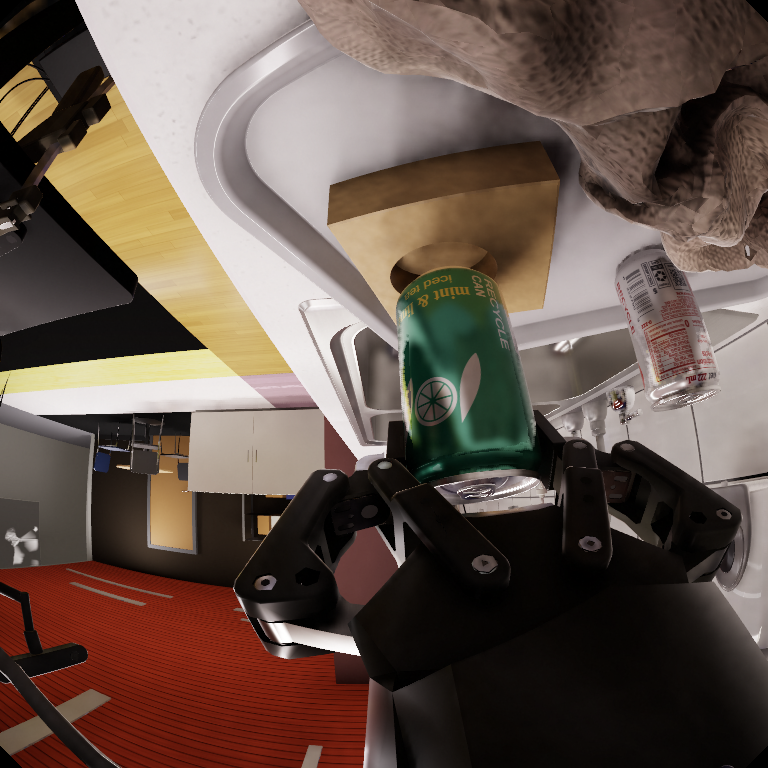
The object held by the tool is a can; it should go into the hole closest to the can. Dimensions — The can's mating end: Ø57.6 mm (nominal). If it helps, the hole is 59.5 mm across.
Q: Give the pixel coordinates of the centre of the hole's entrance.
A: [444, 275]
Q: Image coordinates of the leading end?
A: [447, 296]
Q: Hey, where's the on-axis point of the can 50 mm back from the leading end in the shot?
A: [461, 375]
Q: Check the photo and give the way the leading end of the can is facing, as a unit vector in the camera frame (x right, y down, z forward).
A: [-0.03, -0.88, 0.48]
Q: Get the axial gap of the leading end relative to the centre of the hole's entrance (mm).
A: 11.5 mm
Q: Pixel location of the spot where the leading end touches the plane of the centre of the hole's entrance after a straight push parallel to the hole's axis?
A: [445, 278]
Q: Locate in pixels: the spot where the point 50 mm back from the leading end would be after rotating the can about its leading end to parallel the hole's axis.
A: [458, 384]
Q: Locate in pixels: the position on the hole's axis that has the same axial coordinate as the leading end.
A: [446, 293]
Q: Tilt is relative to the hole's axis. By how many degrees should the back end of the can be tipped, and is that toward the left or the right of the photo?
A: 2°, toward the left.
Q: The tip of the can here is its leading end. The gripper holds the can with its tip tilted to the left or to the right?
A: The tip is tilted to the left.
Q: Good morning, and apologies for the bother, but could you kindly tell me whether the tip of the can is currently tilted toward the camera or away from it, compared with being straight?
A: Away
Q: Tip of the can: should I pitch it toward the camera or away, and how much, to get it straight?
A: Toward, 11°
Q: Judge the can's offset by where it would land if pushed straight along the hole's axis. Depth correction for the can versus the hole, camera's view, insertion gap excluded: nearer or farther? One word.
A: nearer
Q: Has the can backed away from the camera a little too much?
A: Yes
